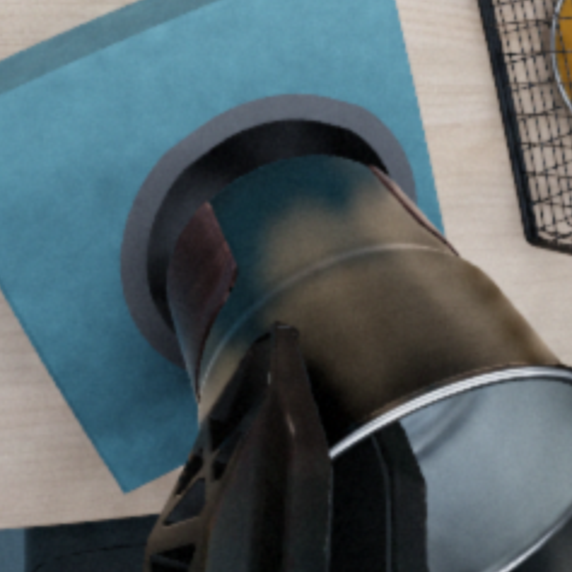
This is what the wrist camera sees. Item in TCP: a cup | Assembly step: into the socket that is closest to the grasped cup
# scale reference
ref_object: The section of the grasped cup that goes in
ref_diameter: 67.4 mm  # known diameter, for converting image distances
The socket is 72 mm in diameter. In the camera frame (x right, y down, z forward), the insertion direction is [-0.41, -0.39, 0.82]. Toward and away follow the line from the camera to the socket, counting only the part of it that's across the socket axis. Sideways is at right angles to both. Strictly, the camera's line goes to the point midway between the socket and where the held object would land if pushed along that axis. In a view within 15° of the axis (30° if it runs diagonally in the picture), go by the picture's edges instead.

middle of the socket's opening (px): (278, 246)
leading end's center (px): (292, 263)
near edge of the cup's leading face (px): (218, 184)
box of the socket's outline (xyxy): [147, 120, 396, 362]
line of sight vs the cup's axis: 42 degrees
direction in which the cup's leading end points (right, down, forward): [-0.33, -0.52, 0.79]
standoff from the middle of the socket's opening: 10.0 mm
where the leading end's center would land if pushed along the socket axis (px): (276, 246)
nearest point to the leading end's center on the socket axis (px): (294, 263)
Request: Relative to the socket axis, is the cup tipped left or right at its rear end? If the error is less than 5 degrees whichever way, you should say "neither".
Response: left
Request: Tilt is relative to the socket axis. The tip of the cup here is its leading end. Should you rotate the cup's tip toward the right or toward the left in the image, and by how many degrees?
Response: Toward the left, 9°
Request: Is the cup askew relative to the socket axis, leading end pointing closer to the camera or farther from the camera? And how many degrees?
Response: closer, 4 degrees
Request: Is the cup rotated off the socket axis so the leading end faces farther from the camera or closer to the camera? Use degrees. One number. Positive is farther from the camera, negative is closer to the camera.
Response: -4
